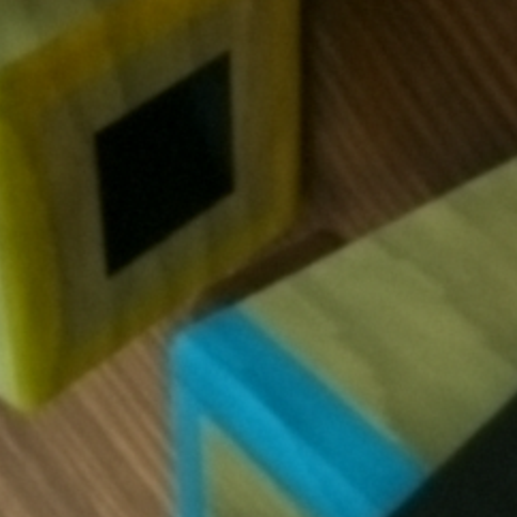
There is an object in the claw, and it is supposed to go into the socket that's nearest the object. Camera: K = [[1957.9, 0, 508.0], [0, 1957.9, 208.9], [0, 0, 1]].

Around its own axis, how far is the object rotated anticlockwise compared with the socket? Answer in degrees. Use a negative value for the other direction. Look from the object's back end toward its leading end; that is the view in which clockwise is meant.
-1
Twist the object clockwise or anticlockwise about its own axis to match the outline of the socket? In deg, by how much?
Anticlockwise, 1°
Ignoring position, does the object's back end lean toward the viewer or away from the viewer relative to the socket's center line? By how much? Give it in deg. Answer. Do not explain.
Toward, 7°
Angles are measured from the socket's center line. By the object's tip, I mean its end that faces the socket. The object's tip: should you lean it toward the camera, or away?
toward
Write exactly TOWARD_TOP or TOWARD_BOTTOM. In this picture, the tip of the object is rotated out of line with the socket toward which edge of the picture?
TOWARD_TOP
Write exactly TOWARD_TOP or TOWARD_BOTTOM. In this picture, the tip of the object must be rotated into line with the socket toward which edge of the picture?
TOWARD_BOTTOM
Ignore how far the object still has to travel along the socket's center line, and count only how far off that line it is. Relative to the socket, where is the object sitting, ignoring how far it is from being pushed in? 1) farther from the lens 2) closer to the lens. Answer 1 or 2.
1
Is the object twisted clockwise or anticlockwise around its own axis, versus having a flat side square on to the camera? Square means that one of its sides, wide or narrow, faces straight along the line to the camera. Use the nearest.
Clockwise
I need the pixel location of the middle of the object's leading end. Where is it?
(255, 314)
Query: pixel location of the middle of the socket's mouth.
(168, 164)
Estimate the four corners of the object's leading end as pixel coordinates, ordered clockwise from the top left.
(177, 284), (326, 209), (324, 341), (184, 419)
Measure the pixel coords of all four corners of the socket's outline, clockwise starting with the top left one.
(93, 133), (231, 47), (235, 192), (106, 282)
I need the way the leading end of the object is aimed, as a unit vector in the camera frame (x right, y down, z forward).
[-0.68, -0.50, 0.53]
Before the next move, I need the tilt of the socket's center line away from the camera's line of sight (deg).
56°
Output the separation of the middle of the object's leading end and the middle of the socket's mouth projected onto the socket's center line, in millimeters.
10.3 mm
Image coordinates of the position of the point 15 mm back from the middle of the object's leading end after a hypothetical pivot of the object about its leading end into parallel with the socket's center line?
(411, 409)
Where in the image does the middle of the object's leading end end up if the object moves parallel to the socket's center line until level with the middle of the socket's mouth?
(156, 254)
